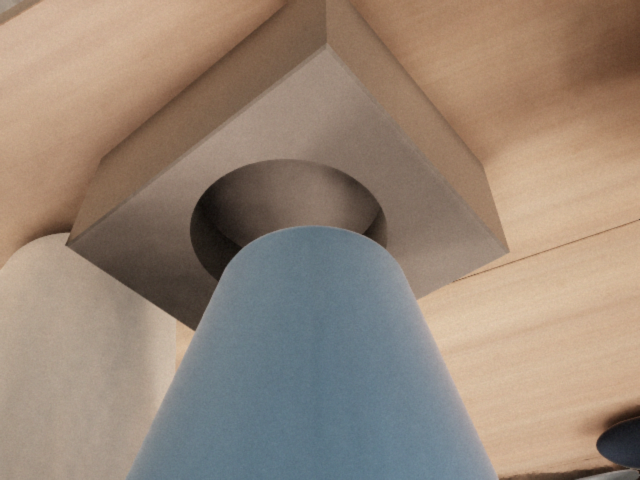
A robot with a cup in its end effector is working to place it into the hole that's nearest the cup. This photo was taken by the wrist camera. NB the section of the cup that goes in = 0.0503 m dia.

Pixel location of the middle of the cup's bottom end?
(313, 285)
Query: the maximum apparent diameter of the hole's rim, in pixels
198 px
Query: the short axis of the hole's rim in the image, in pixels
145 px
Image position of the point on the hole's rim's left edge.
(190, 236)
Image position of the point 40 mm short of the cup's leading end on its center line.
(313, 446)
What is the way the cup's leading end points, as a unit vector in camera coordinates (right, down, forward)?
[0.00, -0.71, 0.70]
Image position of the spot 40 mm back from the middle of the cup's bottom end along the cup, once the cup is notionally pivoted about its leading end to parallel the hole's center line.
(312, 441)
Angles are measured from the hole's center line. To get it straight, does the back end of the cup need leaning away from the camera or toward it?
Toward the camera
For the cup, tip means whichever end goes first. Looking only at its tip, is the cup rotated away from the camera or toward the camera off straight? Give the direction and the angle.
Toward the camera, 3°
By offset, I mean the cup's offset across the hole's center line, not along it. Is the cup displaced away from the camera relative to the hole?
No
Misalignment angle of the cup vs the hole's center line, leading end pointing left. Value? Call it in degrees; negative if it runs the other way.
0
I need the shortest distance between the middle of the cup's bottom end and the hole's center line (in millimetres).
7.2 mm
